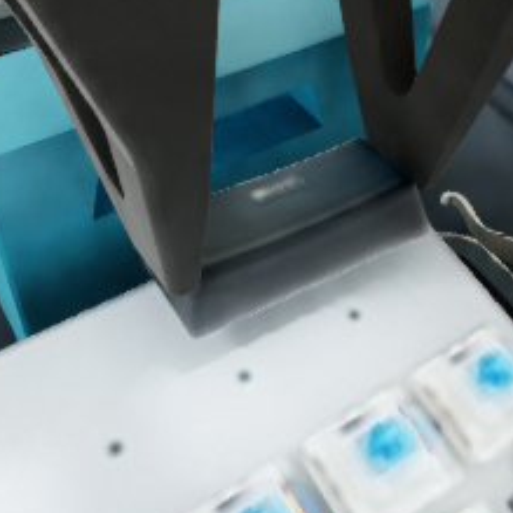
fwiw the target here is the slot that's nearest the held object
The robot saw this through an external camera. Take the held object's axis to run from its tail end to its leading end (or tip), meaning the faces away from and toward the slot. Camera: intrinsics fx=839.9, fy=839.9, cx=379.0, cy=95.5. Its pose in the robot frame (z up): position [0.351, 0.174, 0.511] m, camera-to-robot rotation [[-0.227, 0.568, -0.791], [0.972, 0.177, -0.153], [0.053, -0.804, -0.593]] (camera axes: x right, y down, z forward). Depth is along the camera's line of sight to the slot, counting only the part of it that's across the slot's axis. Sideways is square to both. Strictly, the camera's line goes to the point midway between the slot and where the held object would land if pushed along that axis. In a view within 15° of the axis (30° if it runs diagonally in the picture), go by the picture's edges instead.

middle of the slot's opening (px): (214, 145)
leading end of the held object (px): (263, 188)
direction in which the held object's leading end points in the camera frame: [-0.59, -0.49, 0.64]
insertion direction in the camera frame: [-0.60, -0.50, 0.63]
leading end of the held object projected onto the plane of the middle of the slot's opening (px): (223, 143)
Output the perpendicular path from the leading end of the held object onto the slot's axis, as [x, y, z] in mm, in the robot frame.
[1.2, -1.0, 0.3]
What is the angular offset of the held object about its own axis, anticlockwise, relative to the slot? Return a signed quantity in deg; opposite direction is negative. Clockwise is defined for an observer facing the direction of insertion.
-3.1
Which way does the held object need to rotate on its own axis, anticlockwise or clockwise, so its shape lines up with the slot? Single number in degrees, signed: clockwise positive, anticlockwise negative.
-3.1
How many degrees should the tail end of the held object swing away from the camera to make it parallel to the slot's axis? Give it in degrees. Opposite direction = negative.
1.4
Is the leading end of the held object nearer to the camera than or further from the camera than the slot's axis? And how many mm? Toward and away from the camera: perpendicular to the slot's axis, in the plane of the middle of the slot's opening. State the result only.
0.9 mm further
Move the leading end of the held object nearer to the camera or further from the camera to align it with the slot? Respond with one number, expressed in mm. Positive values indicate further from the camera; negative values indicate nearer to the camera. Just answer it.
-0.9
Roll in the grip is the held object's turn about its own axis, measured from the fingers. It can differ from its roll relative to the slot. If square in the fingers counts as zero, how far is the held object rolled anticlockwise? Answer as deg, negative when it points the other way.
-1.2
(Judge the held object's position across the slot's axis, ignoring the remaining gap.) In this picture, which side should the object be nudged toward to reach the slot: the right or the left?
It should be nudged toward the left.
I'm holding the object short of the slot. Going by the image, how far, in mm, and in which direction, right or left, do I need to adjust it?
1.2 mm, left
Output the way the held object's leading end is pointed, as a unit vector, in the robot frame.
[-0.66, -0.75, -0.02]
